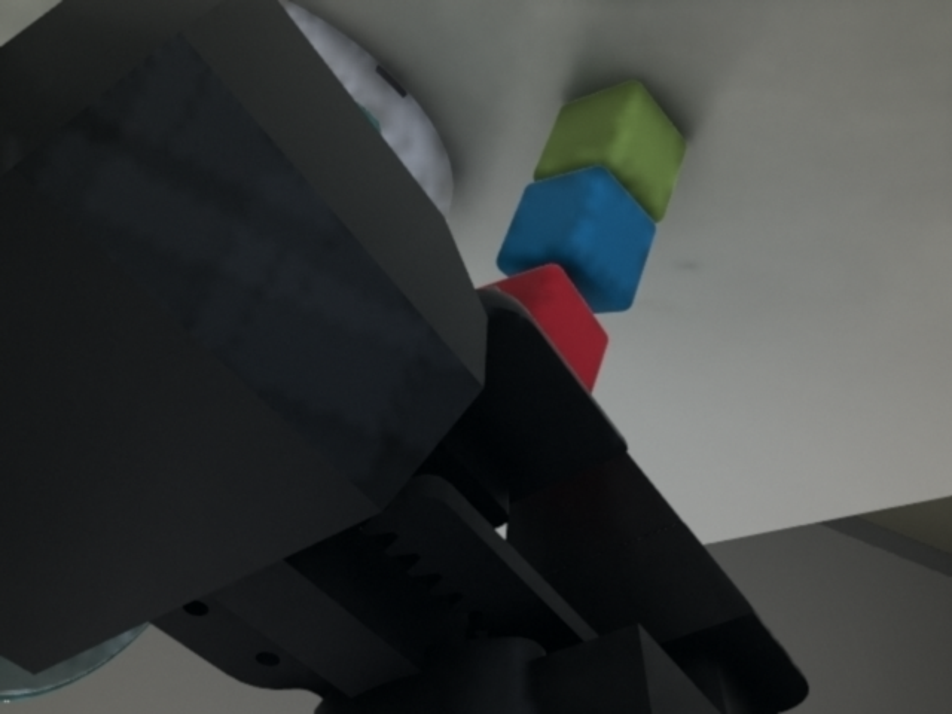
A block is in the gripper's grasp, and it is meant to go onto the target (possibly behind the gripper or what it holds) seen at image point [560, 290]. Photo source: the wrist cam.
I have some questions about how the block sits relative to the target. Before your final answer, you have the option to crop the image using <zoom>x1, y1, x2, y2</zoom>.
<zoom>400, 120, 680, 400</zoom>
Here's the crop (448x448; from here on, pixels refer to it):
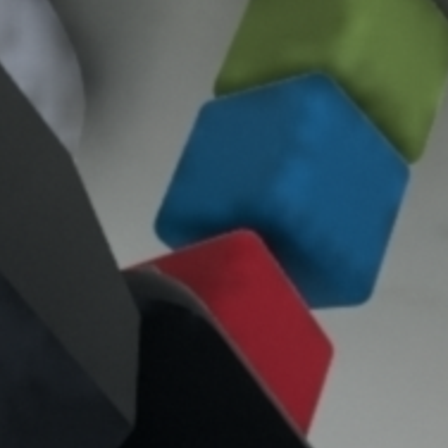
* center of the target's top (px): (256, 272)
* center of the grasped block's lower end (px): (223, 306)
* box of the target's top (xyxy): [146, 216, 368, 320]
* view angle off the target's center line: 63°
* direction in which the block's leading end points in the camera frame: [0.34, -0.71, 0.62]
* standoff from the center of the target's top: 9 mm
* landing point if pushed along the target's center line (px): (244, 251)
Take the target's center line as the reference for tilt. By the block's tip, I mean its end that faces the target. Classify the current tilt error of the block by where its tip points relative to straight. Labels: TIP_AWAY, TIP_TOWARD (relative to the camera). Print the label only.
TIP_AWAY
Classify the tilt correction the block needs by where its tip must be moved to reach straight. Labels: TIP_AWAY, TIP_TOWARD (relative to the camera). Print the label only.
TIP_TOWARD
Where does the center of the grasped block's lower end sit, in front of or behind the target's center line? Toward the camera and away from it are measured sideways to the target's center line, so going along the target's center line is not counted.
in front
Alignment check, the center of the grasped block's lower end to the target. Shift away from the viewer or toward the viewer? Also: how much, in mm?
5 mm away
